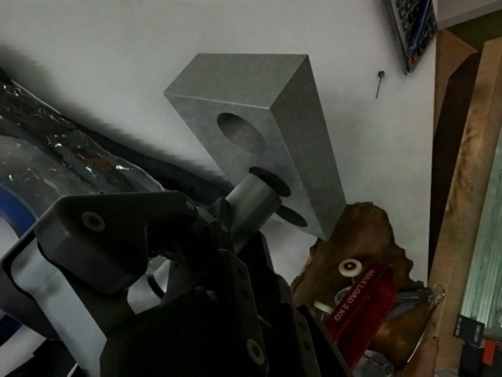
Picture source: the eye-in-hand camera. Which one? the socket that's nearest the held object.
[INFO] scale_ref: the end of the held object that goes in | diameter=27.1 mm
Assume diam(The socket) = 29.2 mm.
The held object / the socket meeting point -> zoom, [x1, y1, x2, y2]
[220, 150, 320, 250]
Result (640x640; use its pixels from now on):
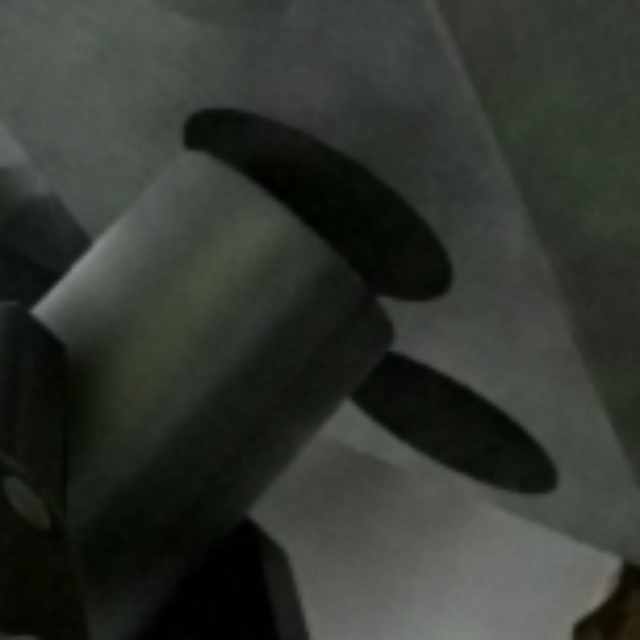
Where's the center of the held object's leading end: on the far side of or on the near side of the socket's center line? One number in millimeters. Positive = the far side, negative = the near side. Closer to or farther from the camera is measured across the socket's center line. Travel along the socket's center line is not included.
1.5
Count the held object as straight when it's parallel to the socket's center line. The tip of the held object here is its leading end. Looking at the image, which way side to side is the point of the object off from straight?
Right
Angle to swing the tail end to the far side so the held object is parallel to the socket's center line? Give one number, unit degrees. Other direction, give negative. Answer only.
-10
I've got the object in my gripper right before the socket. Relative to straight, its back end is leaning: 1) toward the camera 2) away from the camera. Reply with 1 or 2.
2
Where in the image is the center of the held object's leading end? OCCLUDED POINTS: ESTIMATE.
[291, 244]
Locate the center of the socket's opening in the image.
[315, 208]
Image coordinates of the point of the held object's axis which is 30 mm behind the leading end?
[74, 483]
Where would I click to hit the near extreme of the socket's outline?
[348, 156]
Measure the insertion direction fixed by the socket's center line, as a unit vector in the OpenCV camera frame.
[0.52, -0.79, 0.31]
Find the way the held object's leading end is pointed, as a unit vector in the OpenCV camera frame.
[0.67, -0.73, 0.14]
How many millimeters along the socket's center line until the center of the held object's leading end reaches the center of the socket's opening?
3.8 mm
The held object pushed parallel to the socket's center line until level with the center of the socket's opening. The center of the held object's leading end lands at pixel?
[311, 212]
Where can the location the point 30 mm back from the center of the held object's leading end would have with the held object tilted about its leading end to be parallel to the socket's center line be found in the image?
[119, 511]
